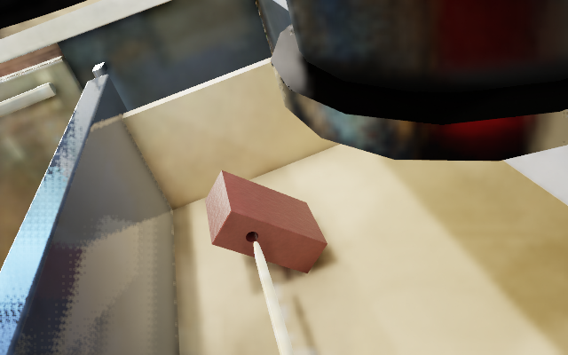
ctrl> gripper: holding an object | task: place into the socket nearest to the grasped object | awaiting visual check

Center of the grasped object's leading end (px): (255, 242)
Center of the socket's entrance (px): (252, 236)
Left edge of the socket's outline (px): (245, 238)
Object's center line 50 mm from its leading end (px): (272, 301)
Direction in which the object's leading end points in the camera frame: [-0.22, -0.48, 0.85]
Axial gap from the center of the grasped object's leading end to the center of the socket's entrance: 12.8 mm
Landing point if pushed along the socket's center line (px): (252, 230)
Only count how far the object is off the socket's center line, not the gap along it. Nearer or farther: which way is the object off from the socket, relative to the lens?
Nearer
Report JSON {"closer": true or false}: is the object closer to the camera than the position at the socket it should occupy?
{"closer": true}
